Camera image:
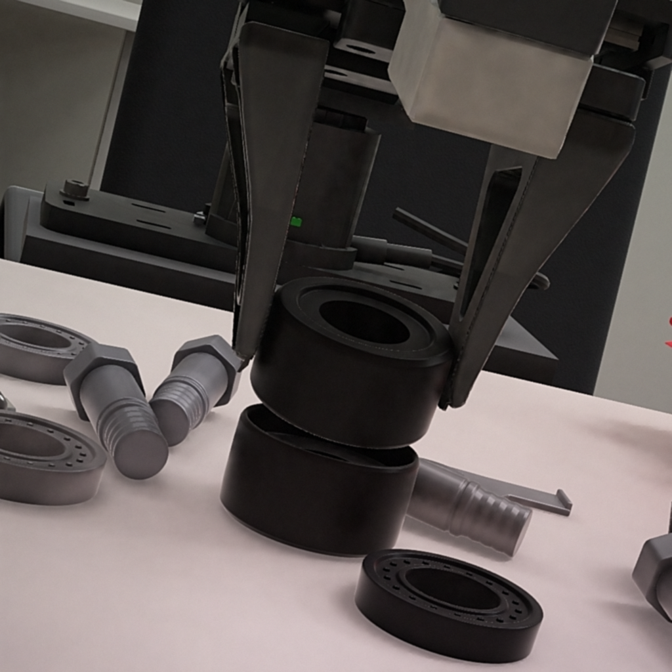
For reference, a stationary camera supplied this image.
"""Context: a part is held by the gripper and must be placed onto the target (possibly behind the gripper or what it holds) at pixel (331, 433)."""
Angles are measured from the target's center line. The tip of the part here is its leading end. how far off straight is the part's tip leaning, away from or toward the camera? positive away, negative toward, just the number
+11°
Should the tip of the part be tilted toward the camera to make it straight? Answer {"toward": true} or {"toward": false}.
{"toward": true}
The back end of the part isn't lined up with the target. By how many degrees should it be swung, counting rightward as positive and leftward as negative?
-2°
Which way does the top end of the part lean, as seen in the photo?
Right
